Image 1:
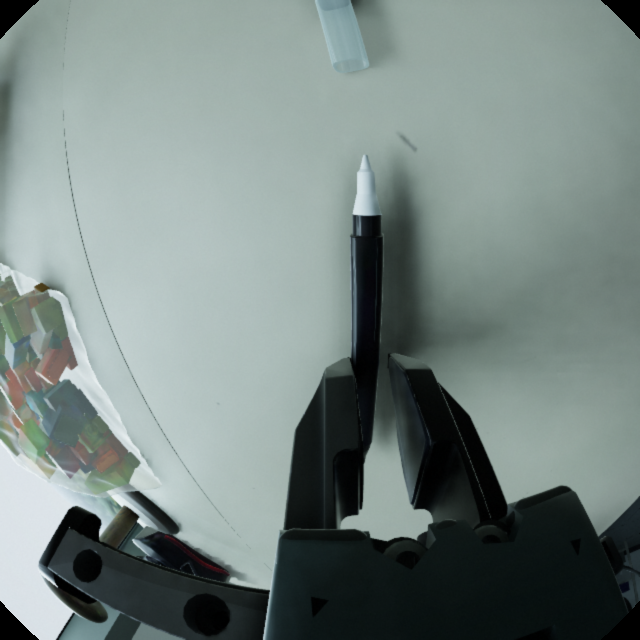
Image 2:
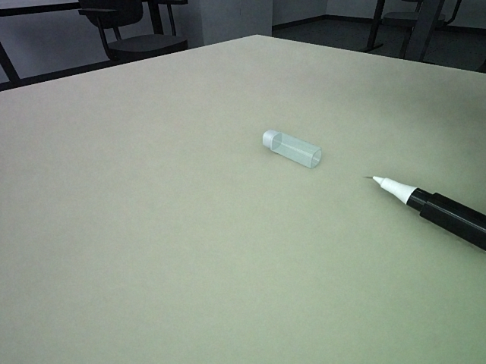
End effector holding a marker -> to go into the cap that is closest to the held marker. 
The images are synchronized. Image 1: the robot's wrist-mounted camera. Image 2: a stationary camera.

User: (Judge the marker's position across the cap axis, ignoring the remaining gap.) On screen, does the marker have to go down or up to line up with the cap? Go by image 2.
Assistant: Down
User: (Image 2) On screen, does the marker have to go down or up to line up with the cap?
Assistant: Down
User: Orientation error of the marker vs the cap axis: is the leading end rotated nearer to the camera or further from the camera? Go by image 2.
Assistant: further
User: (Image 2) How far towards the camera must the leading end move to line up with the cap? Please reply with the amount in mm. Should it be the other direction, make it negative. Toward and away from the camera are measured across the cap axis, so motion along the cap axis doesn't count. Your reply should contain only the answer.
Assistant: -3.2
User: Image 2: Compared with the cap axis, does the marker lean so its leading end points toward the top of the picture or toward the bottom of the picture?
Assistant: up
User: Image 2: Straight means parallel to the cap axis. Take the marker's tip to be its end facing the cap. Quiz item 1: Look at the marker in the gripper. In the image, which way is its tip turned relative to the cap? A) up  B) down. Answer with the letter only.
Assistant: A
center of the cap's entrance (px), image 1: [351, 65]
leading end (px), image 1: [365, 153]
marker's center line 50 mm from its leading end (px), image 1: [366, 317]
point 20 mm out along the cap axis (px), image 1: [365, 124]
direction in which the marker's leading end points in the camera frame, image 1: [-0.05, -0.90, -0.44]
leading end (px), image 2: [372, 176]
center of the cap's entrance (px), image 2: [316, 158]
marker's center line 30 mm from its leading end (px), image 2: [445, 213]
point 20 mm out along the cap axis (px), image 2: [352, 173]
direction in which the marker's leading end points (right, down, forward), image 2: [-0.62, -0.47, 0.63]
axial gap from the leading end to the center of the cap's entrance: 29.2 mm
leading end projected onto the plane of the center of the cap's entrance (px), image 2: [316, 153]
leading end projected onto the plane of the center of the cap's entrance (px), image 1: [344, 62]
